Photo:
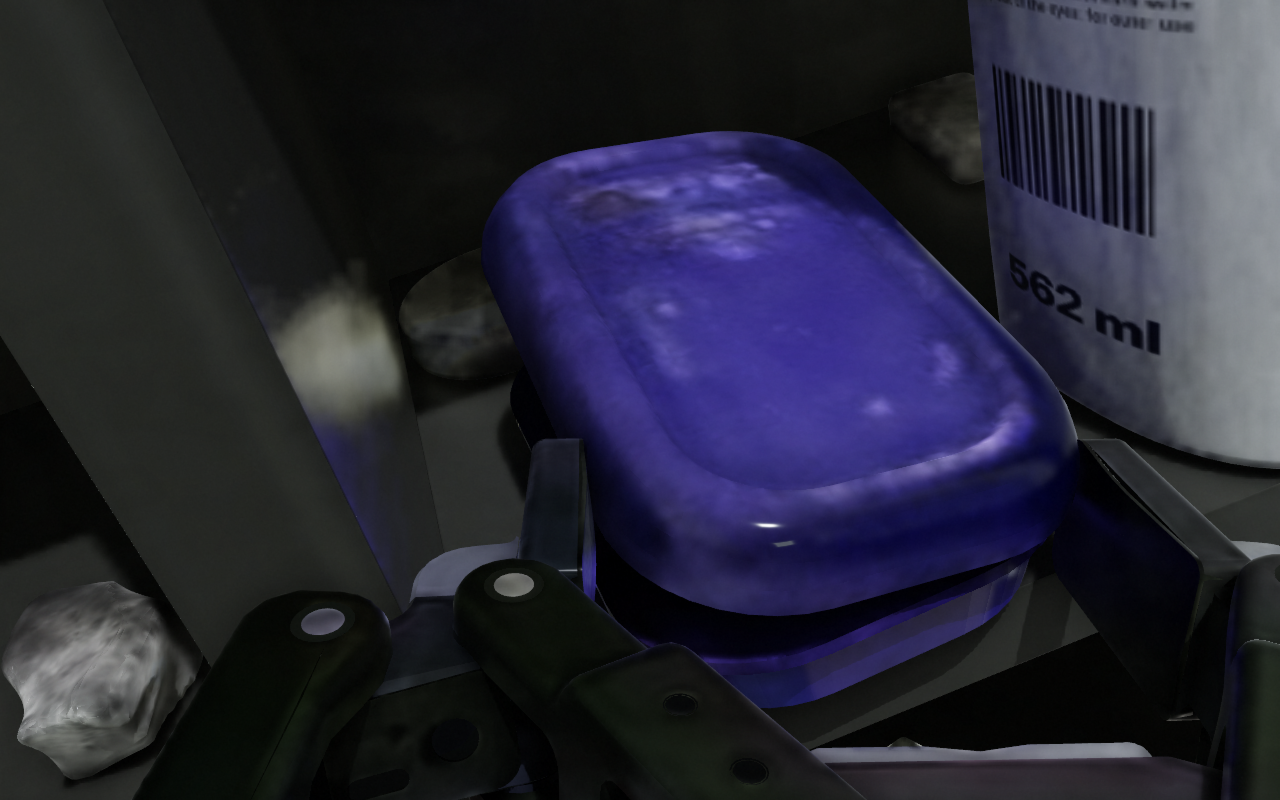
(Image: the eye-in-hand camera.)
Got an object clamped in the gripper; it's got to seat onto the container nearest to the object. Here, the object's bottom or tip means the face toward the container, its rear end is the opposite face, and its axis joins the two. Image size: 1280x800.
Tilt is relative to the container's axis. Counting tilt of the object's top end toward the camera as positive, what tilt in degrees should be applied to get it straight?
-8.0°
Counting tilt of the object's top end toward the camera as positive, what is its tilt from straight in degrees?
8.0°
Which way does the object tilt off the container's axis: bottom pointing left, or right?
left
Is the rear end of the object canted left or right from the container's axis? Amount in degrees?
right, 14.5°
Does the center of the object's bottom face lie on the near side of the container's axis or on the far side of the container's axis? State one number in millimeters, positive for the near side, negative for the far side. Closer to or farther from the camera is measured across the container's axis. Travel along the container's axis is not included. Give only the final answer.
4
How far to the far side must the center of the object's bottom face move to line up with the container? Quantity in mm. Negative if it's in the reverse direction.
4
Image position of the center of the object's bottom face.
(746,339)
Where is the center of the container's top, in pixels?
(745,417)
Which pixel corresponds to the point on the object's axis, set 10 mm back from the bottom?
(752,288)
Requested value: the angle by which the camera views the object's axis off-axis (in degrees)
52.8°
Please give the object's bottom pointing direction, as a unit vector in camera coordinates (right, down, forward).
[-0.02, 0.76, 0.65]
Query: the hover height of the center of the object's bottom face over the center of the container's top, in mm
18 mm
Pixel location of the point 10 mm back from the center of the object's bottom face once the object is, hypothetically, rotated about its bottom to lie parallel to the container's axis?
(735,286)
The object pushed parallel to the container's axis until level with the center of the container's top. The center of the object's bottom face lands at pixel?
(766,426)
